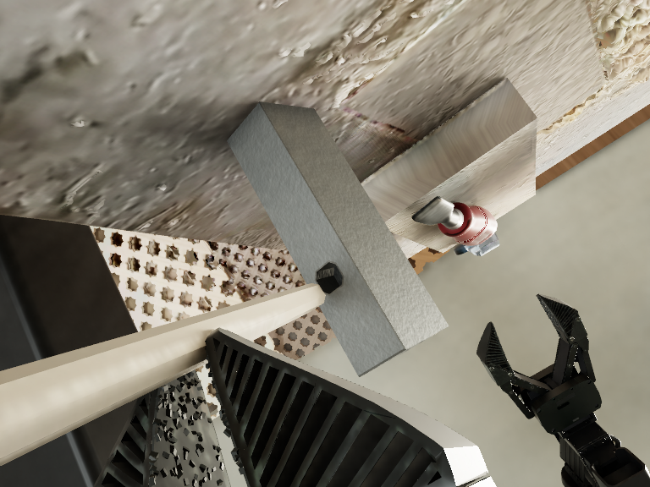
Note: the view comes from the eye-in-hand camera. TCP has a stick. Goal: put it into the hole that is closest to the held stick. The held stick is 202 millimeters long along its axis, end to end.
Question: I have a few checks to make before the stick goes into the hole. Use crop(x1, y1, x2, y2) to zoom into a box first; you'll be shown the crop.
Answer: crop(190, 180, 380, 370)
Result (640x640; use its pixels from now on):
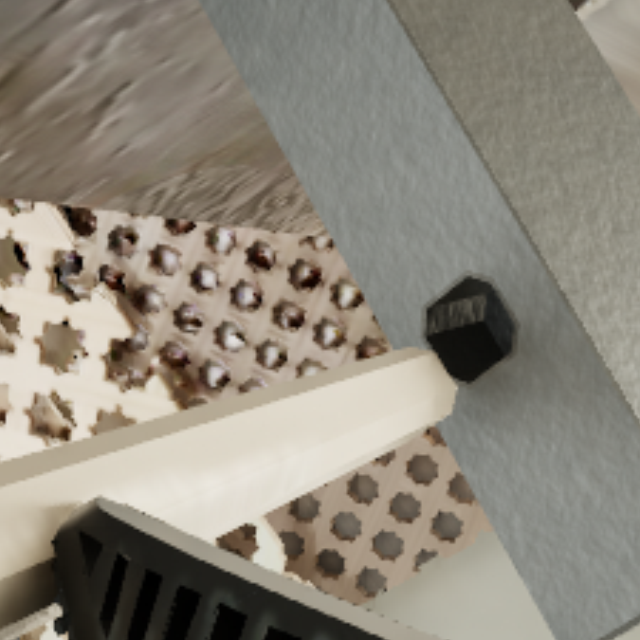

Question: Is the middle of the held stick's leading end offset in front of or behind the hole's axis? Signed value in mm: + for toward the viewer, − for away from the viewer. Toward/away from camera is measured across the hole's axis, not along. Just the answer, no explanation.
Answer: 0.3

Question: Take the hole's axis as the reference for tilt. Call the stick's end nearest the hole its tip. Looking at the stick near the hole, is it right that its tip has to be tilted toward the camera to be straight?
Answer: Yes

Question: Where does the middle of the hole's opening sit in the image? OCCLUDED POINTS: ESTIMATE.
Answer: (468, 330)

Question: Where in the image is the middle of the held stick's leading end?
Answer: (407, 395)

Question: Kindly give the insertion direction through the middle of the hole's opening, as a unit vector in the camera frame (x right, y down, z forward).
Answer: [0.60, -0.11, 0.79]

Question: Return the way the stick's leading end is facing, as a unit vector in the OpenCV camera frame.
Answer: [0.21, 0.01, 0.98]

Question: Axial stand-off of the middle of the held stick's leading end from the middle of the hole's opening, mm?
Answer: 14.0 mm

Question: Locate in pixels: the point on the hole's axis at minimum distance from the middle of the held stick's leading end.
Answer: (392, 351)

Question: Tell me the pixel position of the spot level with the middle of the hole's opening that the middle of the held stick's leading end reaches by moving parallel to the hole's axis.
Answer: (483, 371)

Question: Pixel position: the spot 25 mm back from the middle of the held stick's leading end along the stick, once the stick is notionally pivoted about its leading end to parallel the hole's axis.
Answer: (248, 444)
